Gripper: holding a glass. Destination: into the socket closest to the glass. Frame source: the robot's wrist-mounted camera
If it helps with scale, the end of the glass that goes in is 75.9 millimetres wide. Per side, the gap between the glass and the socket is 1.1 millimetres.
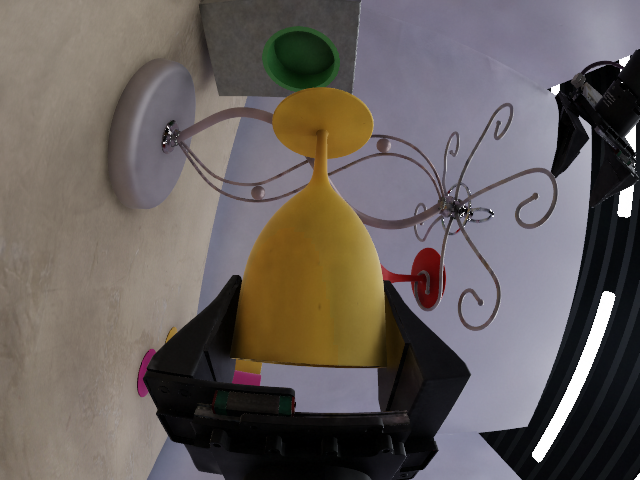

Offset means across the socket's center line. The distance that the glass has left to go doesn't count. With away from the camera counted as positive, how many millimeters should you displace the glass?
33 mm

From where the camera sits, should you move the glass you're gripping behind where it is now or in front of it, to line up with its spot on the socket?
Behind

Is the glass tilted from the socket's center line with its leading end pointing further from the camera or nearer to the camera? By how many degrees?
Nearer, 4.8°

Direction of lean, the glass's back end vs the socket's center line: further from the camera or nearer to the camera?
Further

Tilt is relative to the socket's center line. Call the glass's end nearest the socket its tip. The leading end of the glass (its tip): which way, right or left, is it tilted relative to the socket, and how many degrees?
Left, 5.9°

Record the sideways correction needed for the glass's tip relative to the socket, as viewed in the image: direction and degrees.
Right, 5.9°

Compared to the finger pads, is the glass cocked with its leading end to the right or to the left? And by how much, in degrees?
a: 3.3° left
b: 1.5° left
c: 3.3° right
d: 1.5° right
d

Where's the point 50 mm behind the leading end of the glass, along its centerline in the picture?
[319, 178]

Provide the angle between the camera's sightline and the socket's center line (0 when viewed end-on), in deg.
29.5°

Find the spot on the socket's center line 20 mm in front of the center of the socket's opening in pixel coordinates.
[297, 69]

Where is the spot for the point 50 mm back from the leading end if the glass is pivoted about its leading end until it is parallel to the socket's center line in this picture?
[313, 173]

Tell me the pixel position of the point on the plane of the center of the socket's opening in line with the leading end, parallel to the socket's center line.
[339, 46]
